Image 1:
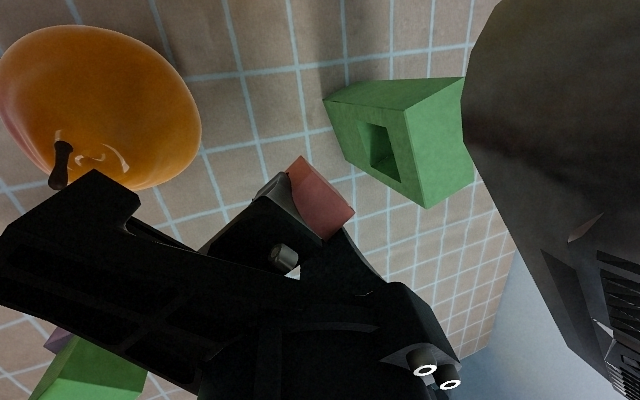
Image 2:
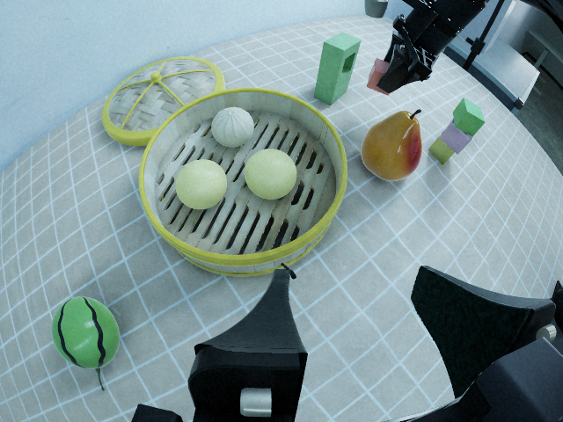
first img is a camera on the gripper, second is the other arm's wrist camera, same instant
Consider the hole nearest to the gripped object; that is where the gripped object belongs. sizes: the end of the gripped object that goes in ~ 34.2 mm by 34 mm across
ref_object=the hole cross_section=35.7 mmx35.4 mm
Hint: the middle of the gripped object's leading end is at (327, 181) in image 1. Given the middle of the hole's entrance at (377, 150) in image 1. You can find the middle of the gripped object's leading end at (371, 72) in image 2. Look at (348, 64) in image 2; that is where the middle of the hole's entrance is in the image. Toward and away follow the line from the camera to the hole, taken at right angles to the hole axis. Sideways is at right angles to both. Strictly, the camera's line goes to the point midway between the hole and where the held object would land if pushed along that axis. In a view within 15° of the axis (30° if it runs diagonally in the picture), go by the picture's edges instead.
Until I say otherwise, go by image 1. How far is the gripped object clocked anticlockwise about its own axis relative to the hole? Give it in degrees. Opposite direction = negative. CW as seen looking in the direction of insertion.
4

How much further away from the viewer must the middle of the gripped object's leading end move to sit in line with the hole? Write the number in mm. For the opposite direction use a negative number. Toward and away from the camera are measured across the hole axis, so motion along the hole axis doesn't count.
8.9

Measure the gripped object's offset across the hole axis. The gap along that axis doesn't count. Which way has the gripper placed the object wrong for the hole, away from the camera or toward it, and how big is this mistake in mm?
Toward the camera, 8.9 mm.

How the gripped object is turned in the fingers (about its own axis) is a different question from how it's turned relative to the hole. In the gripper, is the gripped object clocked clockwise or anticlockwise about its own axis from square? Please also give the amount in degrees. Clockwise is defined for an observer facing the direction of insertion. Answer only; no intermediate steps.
anticlockwise, 3 degrees

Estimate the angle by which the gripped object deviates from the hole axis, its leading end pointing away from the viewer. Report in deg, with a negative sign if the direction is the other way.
-12

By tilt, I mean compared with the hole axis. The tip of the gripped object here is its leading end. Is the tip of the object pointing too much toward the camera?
Yes

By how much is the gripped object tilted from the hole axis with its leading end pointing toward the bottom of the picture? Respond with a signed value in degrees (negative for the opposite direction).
-15

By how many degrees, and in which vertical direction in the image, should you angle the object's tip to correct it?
15° down
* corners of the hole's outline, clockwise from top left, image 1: (354, 119), (386, 127), (401, 183), (370, 166)
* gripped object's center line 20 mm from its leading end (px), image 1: (301, 206)
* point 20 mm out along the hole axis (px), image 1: (349, 166)
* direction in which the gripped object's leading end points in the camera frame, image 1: [0.71, -0.69, -0.12]
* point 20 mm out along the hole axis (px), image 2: (359, 70)
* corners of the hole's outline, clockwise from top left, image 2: (345, 58), (355, 51), (350, 70), (340, 78)
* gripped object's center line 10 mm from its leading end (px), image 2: (378, 74)
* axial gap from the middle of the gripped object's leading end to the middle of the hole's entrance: 37.7 mm
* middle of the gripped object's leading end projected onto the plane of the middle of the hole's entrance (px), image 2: (348, 60)
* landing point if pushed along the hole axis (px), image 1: (384, 149)

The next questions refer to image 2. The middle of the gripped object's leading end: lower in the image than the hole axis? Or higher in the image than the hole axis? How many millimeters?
higher, 6.1 mm
